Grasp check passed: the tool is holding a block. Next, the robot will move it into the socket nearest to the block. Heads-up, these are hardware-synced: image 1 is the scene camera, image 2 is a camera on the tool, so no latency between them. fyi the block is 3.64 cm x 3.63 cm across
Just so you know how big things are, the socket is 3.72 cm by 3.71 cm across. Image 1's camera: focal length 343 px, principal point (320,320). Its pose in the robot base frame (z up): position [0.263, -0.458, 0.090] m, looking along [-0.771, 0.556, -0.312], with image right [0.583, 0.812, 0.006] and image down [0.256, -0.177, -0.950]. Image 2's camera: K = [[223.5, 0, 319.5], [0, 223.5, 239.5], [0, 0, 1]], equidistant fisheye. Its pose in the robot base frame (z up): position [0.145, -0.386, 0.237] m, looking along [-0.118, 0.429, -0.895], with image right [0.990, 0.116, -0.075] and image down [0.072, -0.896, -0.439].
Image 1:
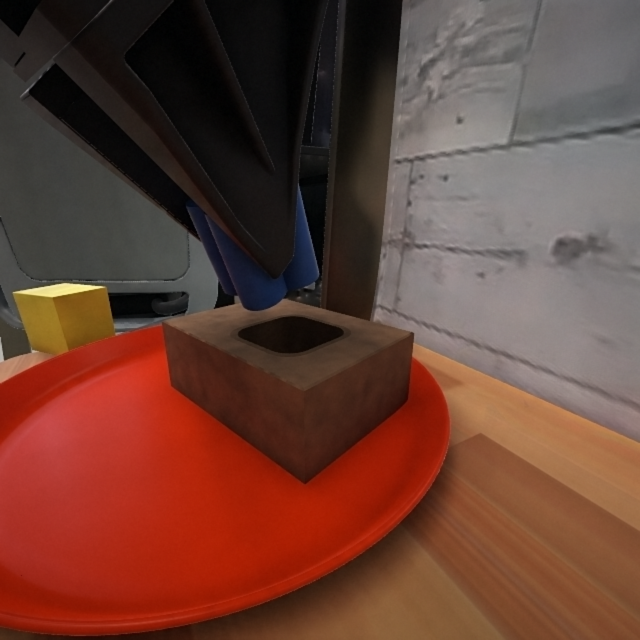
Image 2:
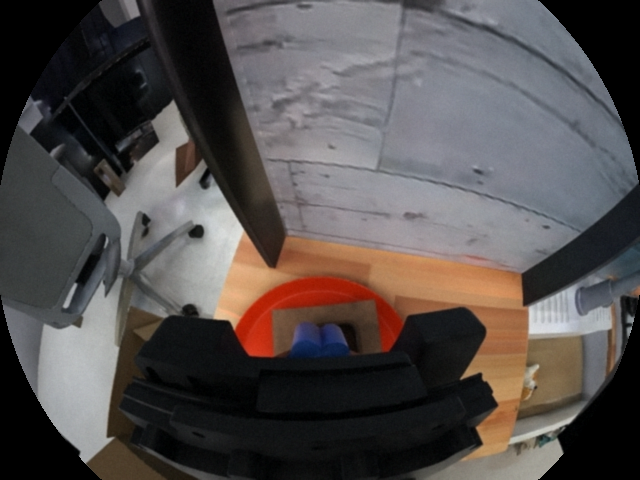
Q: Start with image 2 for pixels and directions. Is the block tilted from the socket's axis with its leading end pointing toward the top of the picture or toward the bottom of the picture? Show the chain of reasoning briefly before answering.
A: Leading end at (317,344)
20 mm back along its center line: (318,355)
If it were straight, that would be at (314,344)
The difference has a component of 10.4 px toward the bottom of the picture
At about 1.41 px/mm, that's 10.4 / 1.41 = 7.4 mm
Its back end leans asin(7.4 / 20) = 22° that way, so its leading end points toward the top of the picture
So: Up
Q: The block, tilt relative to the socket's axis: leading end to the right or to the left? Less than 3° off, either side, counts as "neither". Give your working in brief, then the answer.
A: Leading end at (317,344)
20 mm back along its center line: (318,355)
If it were straight, that would be at (314,344)
The difference has a component of 3.1 px to the right
At about 1.46 px/mm, that's 3.1 / 1.46 = 2.1 mm
Its back end leans asin(2.1 / 20) = 6° that way, so its leading end points to the left
So: Left
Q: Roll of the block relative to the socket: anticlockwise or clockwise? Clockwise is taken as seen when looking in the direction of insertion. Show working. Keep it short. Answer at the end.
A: Across its leading end, its midline runs from (293,342) to (340,345)
Matched to the socket, that would run from (294,346) to (340,341)
So it's rolled about 11° clockwise
So: Clockwise
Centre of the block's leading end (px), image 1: (270,281)
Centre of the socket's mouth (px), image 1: (291,332)
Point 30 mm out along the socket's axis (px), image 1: (289,261)
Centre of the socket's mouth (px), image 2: (337,344)
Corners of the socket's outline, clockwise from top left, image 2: (313,326), (356,321), (361,362), (317,367)
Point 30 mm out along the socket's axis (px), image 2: (336,345)
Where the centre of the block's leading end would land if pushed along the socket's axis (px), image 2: (319,344)
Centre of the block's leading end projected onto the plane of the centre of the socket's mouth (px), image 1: (272,323)
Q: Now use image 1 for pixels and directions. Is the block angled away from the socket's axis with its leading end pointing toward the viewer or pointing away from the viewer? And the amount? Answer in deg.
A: 18° away
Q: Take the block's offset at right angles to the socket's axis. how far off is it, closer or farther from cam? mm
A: farther, 12.6 mm
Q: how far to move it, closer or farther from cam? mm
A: closer, 12.6 mm
